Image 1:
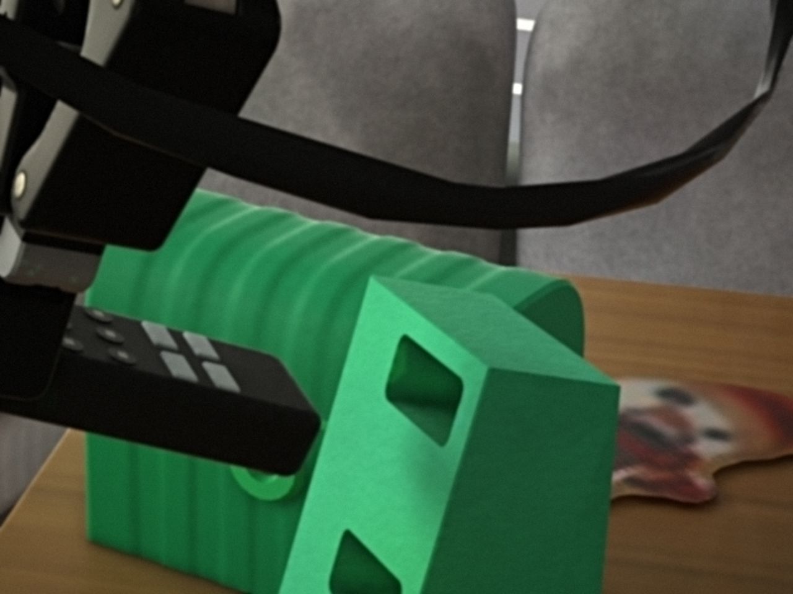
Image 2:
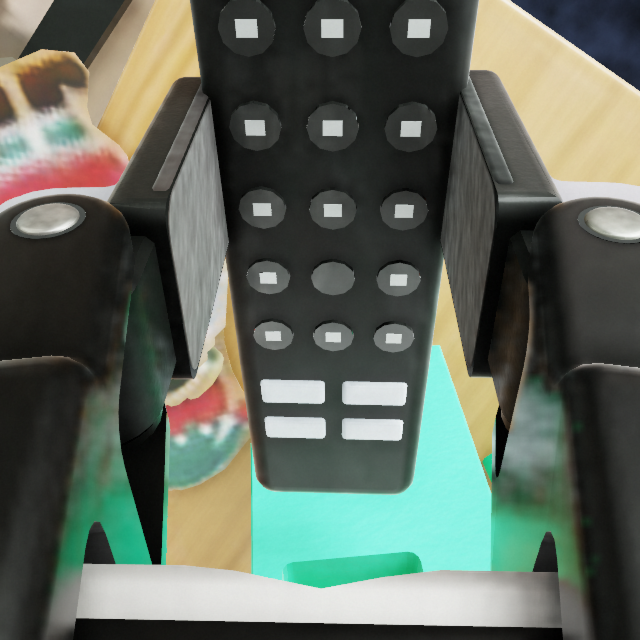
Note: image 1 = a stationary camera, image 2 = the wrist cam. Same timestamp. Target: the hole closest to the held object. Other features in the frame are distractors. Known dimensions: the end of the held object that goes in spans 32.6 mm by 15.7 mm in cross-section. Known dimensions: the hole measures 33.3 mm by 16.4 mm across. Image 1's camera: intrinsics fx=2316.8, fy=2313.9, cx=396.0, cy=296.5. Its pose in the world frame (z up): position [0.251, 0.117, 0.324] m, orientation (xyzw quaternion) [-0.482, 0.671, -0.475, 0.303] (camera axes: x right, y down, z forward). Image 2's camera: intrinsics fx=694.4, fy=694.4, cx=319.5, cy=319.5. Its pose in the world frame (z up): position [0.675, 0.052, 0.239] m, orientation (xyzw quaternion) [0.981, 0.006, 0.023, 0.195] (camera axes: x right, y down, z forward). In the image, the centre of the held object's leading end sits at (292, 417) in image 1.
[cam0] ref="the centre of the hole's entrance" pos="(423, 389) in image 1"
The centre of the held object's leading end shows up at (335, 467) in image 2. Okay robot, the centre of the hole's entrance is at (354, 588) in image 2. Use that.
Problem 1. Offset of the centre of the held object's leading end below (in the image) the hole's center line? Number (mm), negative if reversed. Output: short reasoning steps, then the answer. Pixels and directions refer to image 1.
Leading end at (292, 417), hole at (423, 389)
Gap along the axis ≈ 31.5 mm
Pushed straight in, it lands at (417, 433)
Its miss has a component of 44.4 px toward the bottom of the picture
Scale that way ≈ 4.46 px/mm
Offset = 44.4 / 4.46 = 10.0 mm
Answer: 10.0
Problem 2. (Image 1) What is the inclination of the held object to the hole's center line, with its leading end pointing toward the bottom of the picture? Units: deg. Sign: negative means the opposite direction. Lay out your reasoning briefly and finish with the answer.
Leading end at (292, 417)
50 mm back along its center line: (85, 367)
If it were straight, that would be at (78, 390)
The difference has a component of 24.0 px toward the top of the picture
At about 4.83 px/mm, that's 24.0 / 4.83 = 5.0 mm
Its tail end leans asin(5.0 / 50) = 6° that way, so its leading end points toward the bottom of the picture
Answer: 6
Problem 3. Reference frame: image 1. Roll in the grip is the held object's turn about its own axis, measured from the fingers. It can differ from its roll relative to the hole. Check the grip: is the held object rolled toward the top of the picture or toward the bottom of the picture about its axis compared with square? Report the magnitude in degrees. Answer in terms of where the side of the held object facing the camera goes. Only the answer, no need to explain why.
down, 1 degree
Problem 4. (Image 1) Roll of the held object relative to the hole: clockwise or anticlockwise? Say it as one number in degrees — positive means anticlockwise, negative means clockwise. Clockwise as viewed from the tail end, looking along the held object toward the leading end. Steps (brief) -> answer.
Across its leading end, its midline runs from (279, 446) to (306, 388)
Matched to the hole, that would run from (280, 448) to (304, 386)
So it's rolled about 7° clockwise
Answer: -7
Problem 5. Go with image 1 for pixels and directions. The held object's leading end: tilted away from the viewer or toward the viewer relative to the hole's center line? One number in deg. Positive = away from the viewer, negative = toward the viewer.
1
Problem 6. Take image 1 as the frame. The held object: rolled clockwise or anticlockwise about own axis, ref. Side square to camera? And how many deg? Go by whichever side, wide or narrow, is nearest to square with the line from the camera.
clockwise, 23 degrees
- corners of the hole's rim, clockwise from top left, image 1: (401, 330), (466, 381), (445, 451), (382, 396)
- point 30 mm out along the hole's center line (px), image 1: (304, 373)
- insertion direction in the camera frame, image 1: [0.87, 0.14, 0.48]
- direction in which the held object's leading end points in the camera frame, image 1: [0.84, 0.23, 0.50]
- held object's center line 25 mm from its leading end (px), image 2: (334, 390)
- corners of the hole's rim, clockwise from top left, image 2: (281, 563), (418, 550), (433, 614), (284, 629)
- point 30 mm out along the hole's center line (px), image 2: (354, 506)
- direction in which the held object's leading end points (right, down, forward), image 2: [0.02, 0.73, 0.69]
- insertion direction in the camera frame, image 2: [0.03, 0.79, 0.61]
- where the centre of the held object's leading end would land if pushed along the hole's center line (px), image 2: (337, 553)
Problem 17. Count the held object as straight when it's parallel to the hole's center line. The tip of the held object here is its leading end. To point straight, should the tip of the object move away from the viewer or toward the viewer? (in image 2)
toward
